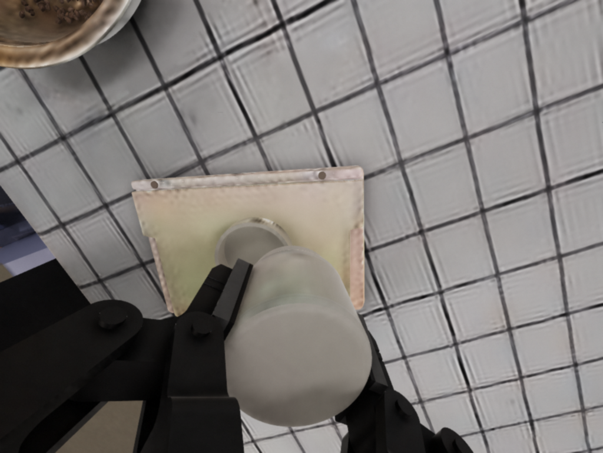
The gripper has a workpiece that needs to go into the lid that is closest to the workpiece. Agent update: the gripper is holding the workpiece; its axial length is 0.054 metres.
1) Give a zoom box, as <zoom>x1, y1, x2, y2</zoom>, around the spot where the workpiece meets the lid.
<zoom>220, 180, 470, 430</zoom>
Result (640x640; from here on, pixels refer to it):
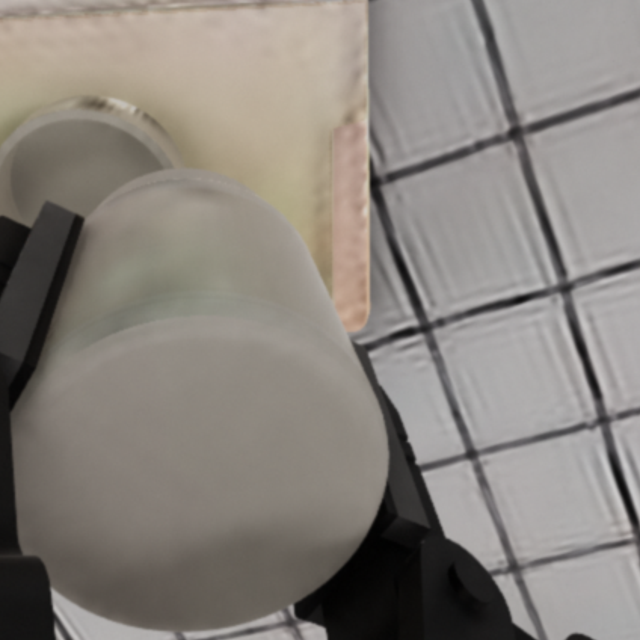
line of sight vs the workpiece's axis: 28°
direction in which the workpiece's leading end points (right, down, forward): [-0.07, -0.27, 0.96]
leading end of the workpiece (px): (183, 268)
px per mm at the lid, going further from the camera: 3.9
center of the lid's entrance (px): (84, 205)
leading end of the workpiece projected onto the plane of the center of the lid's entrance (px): (193, 212)
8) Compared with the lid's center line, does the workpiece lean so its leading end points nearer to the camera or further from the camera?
further
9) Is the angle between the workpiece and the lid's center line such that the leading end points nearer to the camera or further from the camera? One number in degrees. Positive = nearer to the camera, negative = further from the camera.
-4
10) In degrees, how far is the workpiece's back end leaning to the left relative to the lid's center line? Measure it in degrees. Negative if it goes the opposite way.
-6
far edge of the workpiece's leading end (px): (149, 357)
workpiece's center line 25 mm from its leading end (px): (187, 345)
